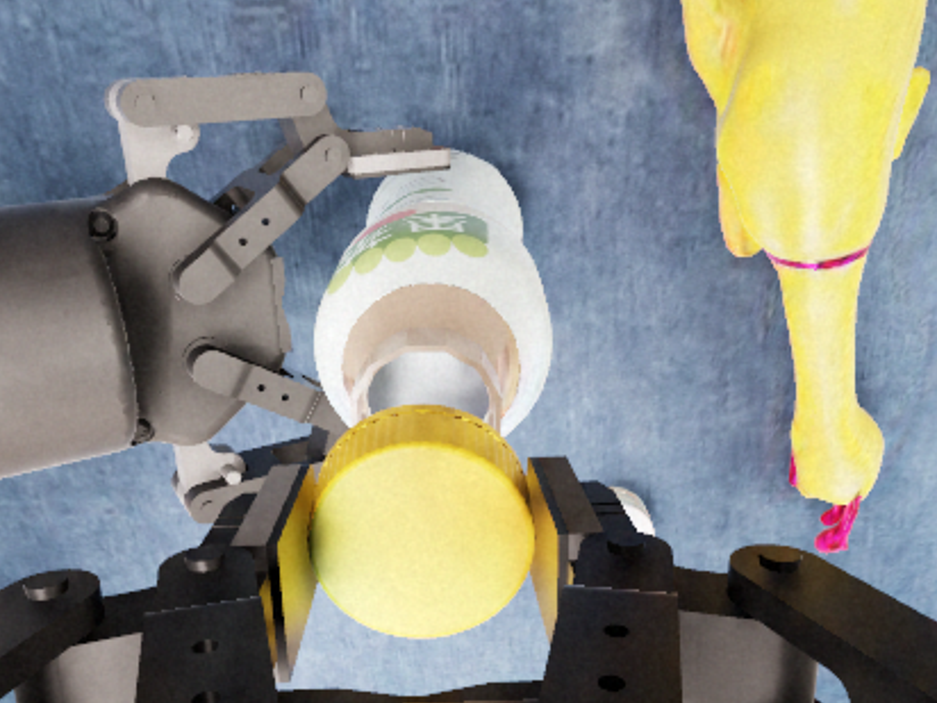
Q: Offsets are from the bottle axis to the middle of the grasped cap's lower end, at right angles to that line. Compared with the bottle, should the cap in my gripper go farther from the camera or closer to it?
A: It should go closer to the camera.
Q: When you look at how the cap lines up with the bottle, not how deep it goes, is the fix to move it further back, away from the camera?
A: No
